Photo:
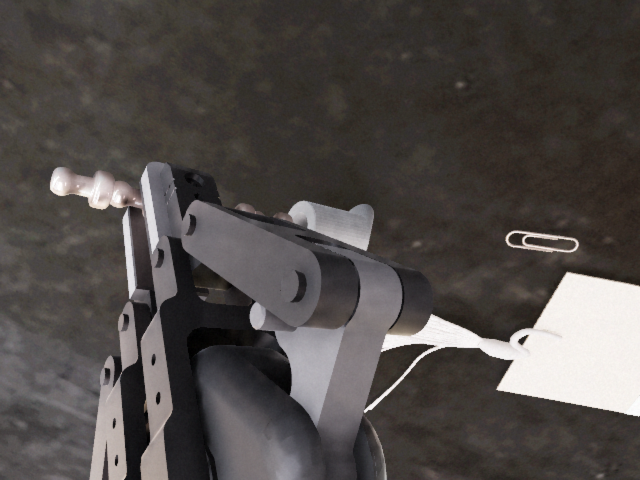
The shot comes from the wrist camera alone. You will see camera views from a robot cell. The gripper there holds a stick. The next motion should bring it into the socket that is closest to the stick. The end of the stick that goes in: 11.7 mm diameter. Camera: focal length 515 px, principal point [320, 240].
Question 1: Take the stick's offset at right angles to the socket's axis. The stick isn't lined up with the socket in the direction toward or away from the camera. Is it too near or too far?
Too near
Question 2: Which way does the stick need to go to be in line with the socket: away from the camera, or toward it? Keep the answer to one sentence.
It needs to go away from the camera.
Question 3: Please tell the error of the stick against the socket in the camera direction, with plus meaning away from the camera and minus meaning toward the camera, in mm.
-1.1 mm
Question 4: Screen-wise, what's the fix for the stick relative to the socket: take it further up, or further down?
Take it further up on the screen.
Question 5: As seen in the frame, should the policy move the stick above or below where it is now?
Above
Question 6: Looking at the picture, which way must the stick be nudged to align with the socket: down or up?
Up
